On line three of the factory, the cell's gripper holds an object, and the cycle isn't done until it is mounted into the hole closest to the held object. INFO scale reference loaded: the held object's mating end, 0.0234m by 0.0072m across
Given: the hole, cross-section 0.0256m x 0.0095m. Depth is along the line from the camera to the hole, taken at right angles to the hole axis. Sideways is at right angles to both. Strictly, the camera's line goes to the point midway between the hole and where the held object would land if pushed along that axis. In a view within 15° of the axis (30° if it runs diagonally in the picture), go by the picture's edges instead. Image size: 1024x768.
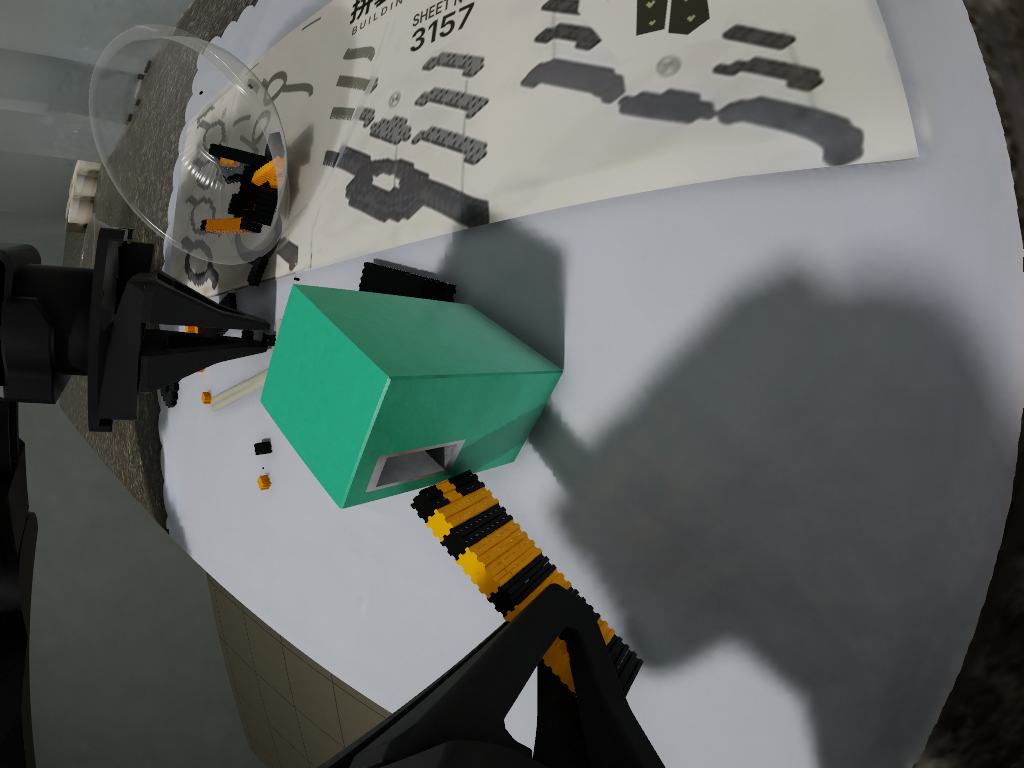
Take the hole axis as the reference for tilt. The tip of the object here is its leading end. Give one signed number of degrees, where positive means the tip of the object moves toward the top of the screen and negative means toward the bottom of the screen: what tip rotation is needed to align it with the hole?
-7
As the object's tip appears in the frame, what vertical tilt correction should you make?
Tip tilted down
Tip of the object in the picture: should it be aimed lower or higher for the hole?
lower
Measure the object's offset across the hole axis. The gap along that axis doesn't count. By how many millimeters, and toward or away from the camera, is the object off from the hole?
13.5 mm away from the camera.
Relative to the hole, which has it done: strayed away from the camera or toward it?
away
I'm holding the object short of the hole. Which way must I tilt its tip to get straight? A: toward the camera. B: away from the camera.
B
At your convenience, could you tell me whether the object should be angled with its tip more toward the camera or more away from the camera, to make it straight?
Away
